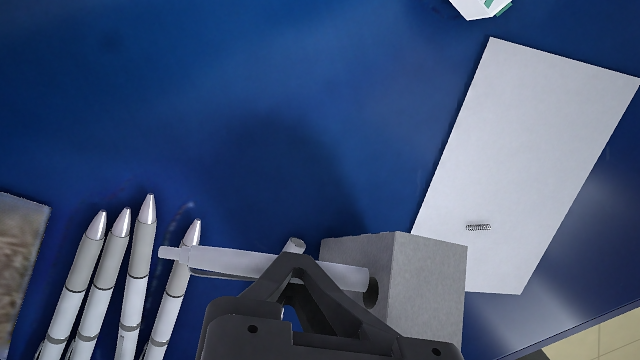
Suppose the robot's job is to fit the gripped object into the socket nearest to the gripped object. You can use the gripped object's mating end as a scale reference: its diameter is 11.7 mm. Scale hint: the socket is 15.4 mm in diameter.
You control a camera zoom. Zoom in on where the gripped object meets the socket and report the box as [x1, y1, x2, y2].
[300, 210, 400, 310]
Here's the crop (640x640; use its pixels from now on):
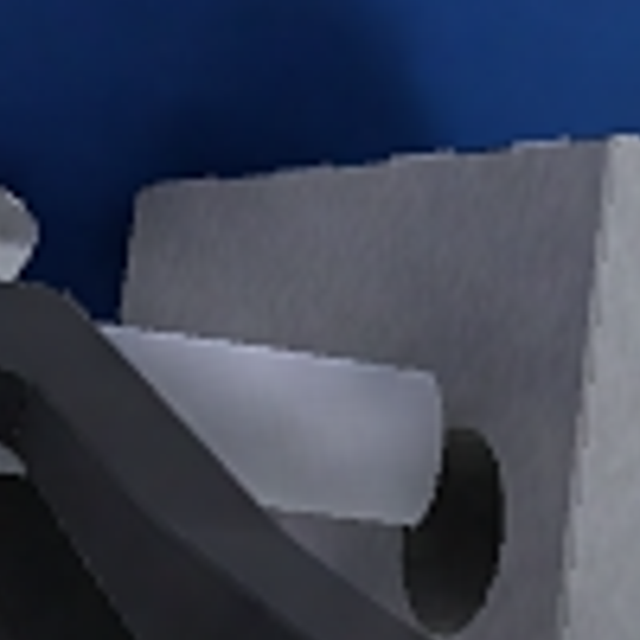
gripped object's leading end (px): (417, 448)
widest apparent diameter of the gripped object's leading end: 154 px
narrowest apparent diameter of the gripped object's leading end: 48 px
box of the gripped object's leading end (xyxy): [392, 372, 443, 525]
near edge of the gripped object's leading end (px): (442, 451)
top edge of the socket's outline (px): (464, 424)
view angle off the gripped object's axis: 71°
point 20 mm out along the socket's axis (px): (208, 492)
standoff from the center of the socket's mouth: 1.9 mm
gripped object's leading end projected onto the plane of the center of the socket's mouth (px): (440, 452)
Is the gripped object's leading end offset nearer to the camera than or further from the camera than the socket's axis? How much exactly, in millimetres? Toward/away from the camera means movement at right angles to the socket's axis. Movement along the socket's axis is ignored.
further, 3.1 mm
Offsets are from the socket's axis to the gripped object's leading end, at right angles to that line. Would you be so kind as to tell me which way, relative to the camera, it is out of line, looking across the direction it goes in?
Away from the camera
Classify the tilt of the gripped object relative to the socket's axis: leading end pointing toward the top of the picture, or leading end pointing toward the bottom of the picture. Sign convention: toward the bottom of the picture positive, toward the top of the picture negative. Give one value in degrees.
-2
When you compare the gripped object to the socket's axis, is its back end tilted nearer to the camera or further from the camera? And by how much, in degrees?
further, 10°
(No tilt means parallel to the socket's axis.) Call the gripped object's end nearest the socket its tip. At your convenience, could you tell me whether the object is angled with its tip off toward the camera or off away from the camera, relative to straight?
Toward
